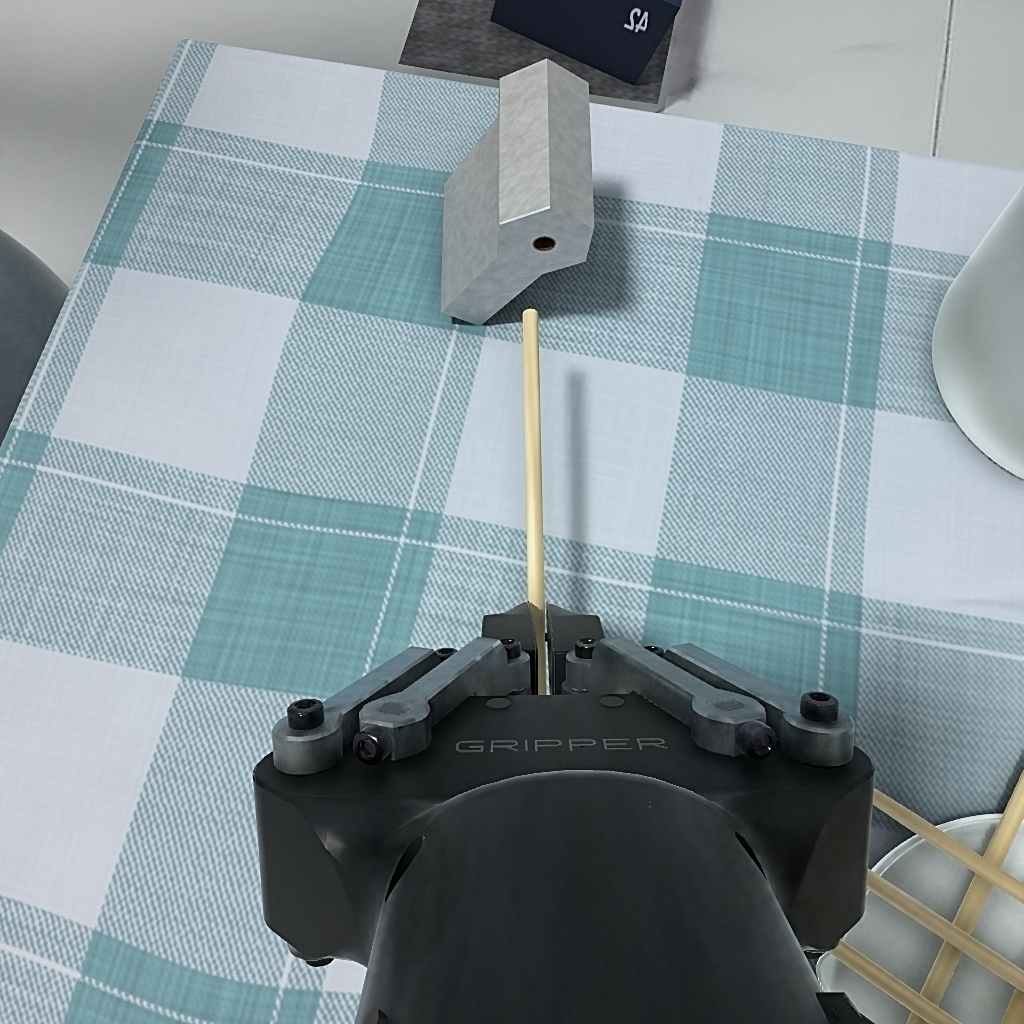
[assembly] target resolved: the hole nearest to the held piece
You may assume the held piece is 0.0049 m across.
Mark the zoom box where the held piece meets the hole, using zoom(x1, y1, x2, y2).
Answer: zoom(410, 200, 610, 400)
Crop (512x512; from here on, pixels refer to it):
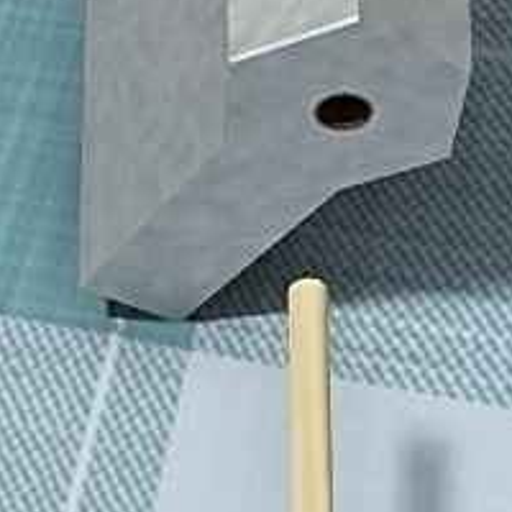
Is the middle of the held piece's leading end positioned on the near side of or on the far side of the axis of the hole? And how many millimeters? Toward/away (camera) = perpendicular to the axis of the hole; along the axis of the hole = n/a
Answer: 0.9 mm to the far side
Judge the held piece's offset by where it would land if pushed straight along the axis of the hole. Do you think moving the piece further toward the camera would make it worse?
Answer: No
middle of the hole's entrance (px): [343, 112]
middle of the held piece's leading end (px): [308, 285]
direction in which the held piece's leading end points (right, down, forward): [-0.01, -0.97, 0.23]
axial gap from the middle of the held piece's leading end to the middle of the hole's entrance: 25.1 mm
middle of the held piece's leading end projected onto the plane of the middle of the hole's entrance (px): [306, 117]
